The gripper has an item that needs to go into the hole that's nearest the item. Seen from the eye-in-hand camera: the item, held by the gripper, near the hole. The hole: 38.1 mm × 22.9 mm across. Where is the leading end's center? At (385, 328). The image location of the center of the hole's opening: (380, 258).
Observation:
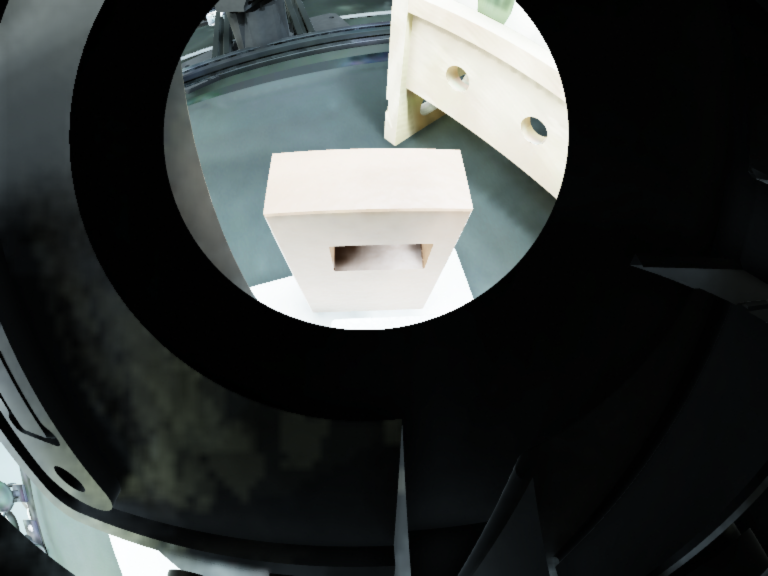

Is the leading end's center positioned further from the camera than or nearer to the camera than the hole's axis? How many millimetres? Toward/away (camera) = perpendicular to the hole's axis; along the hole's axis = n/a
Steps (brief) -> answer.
Leading end at (385, 328), hole at (380, 258)
Gap along the axis ≈ 28.8 mm
Pushed straight in, it lands at (381, 254)
Its miss has a component of 3.8 px nearer to the camera
Scale that way ≈ 1.11 px/mm
Offset = 3.8 / 1.11 = 3.4 mm
Answer: 3.4 mm nearer

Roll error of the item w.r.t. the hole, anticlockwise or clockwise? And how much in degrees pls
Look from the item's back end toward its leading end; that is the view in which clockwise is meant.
1° anticlockwise

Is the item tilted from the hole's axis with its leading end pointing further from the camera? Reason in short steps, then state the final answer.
If it were straight, the item would be seen about 76° from end-on
It's seen about 69° from end-on
Its back end leans 76 - 69 = 7° nearer to the camera, so its leading end points further from the camera
Answer: yes

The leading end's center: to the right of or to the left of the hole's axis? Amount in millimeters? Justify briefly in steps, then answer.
Leading end at (385, 328), hole at (380, 258)
Gap along the axis ≈ 28.8 mm
Pushed straight in, it lands at (381, 254)
Its miss has a component of 1.2 px to the right
Scale that way ≈ 2.59 px/mm
Offset = 1.2 / 2.59 = 0.5 mm
Answer: 0.5 mm right

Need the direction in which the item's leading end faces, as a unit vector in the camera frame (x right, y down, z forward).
[-0.06, -0.88, 0.47]

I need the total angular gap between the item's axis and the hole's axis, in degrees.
8
